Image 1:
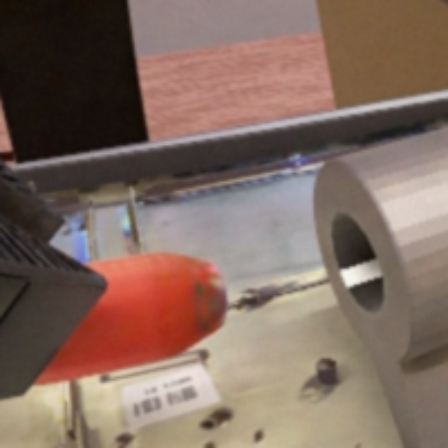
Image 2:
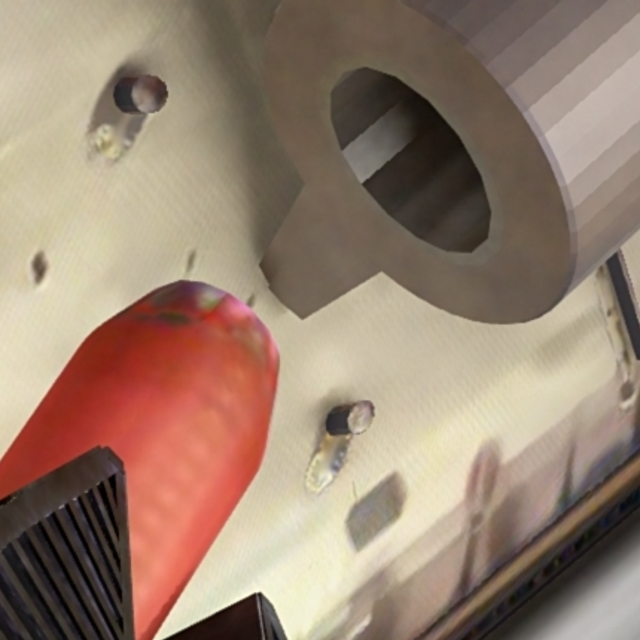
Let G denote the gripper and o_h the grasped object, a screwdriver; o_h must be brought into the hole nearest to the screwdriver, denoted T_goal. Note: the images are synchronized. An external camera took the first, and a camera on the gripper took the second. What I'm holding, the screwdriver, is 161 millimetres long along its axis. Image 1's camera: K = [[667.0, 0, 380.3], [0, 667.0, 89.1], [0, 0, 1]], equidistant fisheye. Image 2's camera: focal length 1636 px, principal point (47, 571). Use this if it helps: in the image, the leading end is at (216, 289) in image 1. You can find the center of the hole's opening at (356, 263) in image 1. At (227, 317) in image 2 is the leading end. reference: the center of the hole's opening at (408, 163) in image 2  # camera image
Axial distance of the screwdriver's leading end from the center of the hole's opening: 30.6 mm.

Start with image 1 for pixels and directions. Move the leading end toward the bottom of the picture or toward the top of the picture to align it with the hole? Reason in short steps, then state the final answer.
Leading end at (216, 289), hole at (356, 263)
Gap along the axis ≈ 30.6 mm
Pushed straight in, it lands at (351, 248)
Its miss has a component of 16.4 px toward the top of the picture
Scale that way ≈ 4.6 px/mm
Offset = 16.4 / 4.6 = 3.6 mm
Answer: Down
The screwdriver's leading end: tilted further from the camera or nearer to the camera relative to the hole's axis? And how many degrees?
15° further
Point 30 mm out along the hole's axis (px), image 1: (224, 305)
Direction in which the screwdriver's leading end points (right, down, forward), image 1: [0.77, -0.07, 0.64]
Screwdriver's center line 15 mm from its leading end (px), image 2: (156, 424)
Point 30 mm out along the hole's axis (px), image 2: (222, 323)
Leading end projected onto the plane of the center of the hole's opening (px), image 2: (420, 151)
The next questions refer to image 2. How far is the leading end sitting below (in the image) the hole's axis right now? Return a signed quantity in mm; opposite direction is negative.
-0.2
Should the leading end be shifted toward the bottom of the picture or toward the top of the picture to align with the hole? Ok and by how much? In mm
0.2 mm down
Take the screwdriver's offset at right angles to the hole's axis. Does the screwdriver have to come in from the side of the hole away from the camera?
No
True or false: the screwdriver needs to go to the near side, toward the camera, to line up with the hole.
False
